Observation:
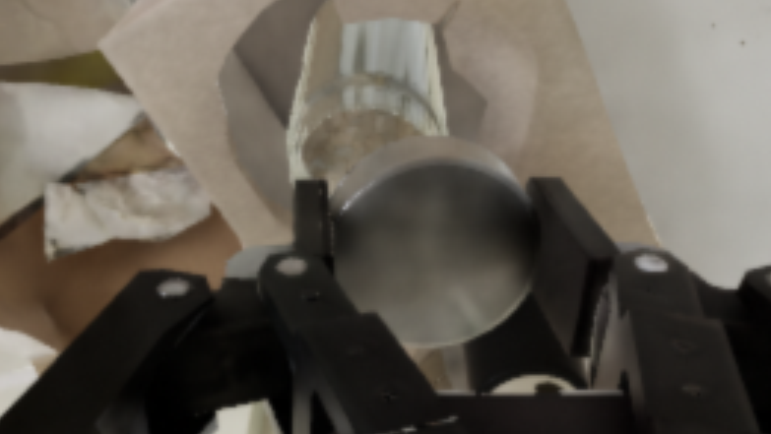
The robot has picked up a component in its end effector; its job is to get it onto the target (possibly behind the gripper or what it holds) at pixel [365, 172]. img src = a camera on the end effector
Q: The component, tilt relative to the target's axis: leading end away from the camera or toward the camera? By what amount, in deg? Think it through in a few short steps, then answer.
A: Leading end at (424, 231)
10 mm back along its center line: (432, 252)
If it were straight, that would be at (426, 258)
The difference has a component of 5.5 px toward the camera
At about 3.89 px/mm, that's 5.5 / 3.89 = 1.4 mm
Its back end leans asin(1.4 / 10) = 8° that way, so its leading end points away from the camera
Answer: 8° away

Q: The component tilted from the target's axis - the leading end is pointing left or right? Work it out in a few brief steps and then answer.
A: Leading end at (424, 231)
10 mm back along its center line: (432, 252)
If it were straight, that would be at (426, 258)
The difference has a component of 5.7 px right
At about 4.88 px/mm, that's 5.7 / 4.88 = 1.2 mm
Its back end leans asin(1.2 / 10) = 7° that way, so its leading end points left
Answer: left
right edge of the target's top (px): (443, 170)
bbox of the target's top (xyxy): [289, 102, 442, 235]
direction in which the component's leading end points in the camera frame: [-0.02, -0.44, 0.90]
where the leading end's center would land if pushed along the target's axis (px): (419, 162)
